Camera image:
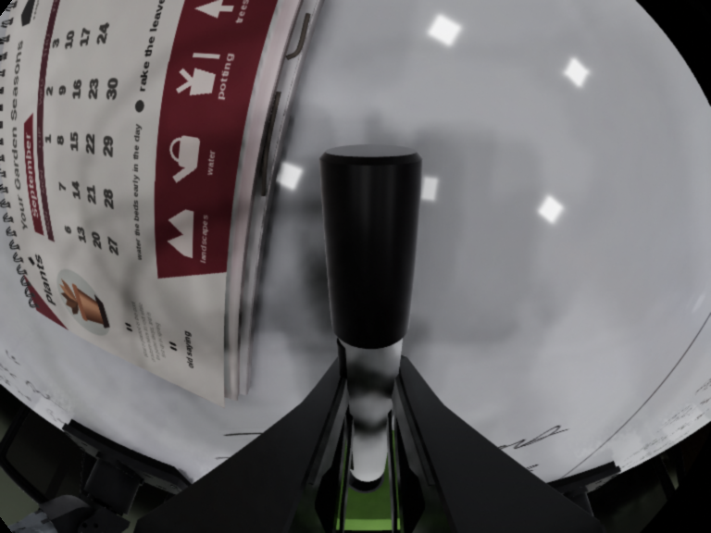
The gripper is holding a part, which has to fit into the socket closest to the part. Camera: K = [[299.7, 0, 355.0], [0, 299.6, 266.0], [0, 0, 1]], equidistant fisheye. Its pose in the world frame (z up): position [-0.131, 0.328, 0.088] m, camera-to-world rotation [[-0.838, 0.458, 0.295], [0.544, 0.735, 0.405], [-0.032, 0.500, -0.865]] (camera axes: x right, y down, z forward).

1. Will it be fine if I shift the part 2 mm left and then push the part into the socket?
Yes. It's already straight, so go ahead.
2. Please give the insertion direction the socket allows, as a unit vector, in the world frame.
[0.52, 0.85, 0.00]
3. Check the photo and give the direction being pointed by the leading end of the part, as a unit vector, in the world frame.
[0.53, 0.85, 0.00]
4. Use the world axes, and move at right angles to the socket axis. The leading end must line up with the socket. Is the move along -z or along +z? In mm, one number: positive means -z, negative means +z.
0
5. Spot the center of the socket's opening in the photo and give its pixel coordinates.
[364, 476]
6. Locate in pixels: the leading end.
[367, 467]
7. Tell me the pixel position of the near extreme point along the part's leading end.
[367, 482]
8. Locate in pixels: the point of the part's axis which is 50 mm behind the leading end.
[368, 418]
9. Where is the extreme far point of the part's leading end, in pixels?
[367, 452]
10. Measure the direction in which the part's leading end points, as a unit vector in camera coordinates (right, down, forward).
[0.02, 0.86, 0.50]
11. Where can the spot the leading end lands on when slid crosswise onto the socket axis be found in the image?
[364, 467]
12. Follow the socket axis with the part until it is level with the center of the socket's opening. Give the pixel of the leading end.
[367, 476]
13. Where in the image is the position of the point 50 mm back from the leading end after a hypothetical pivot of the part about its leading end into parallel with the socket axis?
[368, 418]
